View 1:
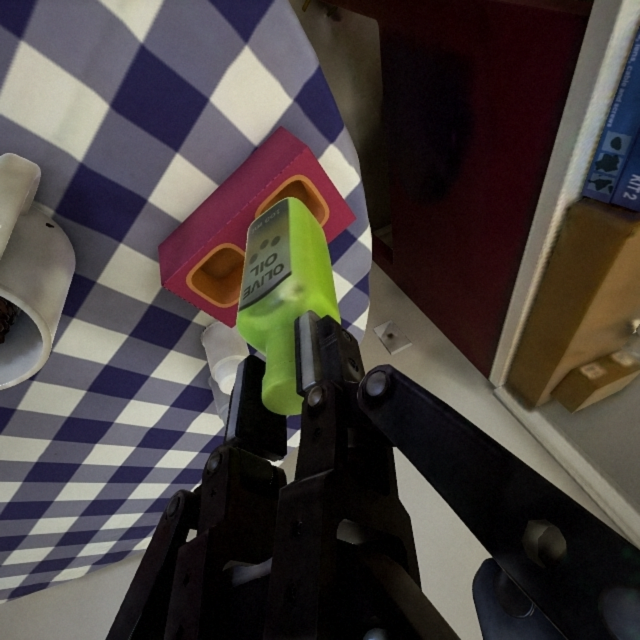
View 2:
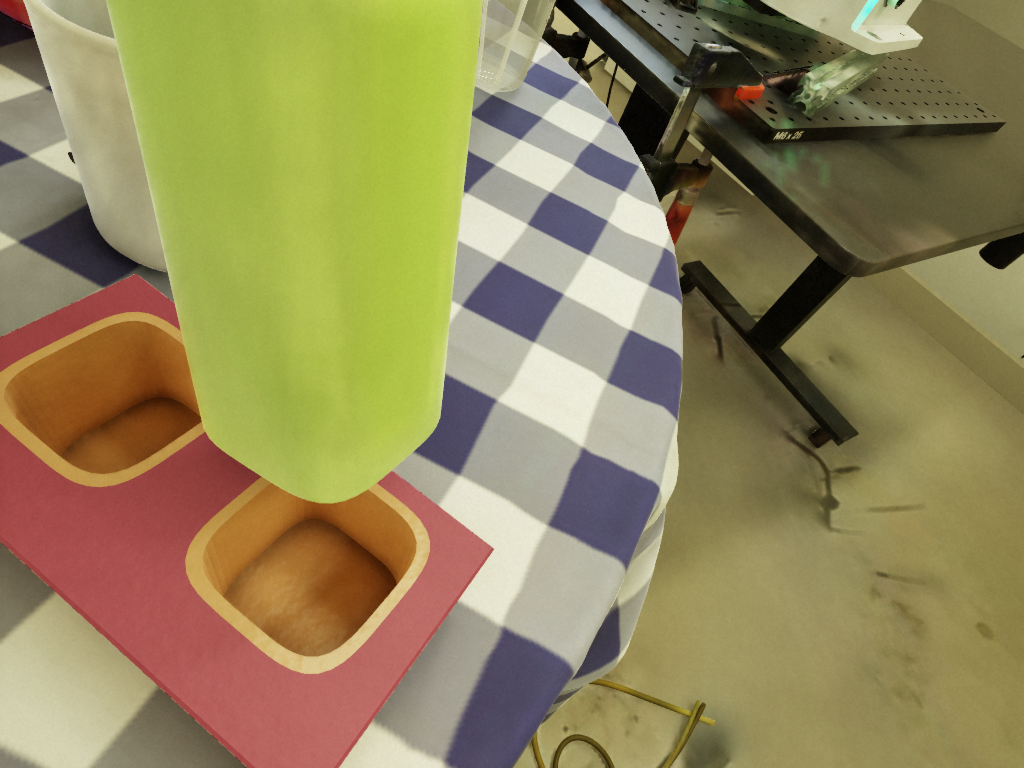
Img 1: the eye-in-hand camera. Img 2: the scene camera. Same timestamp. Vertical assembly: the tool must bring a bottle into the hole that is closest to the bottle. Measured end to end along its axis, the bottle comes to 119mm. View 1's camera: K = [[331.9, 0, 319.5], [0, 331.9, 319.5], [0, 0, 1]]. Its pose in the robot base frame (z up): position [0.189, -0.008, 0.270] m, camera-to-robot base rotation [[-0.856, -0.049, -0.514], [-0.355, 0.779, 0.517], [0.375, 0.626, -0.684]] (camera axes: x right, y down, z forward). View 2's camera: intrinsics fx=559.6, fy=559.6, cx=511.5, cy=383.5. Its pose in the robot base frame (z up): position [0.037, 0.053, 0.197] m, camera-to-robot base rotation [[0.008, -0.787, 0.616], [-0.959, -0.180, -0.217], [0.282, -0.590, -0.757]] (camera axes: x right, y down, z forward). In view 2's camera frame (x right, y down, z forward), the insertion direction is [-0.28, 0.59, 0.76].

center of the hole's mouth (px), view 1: x=293, y=215
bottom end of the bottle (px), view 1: x=287, y=233
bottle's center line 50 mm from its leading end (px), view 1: x=291, y=282
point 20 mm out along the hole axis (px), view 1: x=303, y=228
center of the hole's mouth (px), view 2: x=316, y=549
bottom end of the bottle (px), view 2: x=328, y=423
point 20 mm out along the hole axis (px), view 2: x=317, y=514
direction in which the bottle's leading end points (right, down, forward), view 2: [-0.17, 0.78, 0.61]
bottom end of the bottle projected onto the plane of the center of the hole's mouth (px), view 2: x=324, y=489
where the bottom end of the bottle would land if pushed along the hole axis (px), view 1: x=272, y=212

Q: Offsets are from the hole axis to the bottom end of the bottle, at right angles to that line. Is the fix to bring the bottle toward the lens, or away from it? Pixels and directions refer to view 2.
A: Toward the lens, 15.7 mm.

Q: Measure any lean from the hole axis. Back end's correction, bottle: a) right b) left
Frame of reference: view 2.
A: a

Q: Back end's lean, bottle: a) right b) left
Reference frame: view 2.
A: b

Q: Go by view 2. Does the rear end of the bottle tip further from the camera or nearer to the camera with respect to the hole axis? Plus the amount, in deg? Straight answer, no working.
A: further, 15°

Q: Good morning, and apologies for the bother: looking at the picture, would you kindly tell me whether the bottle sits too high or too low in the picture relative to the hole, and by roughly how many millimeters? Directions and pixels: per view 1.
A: Too high, by 4.9 mm

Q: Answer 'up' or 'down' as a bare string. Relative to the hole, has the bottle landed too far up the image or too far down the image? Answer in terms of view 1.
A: up
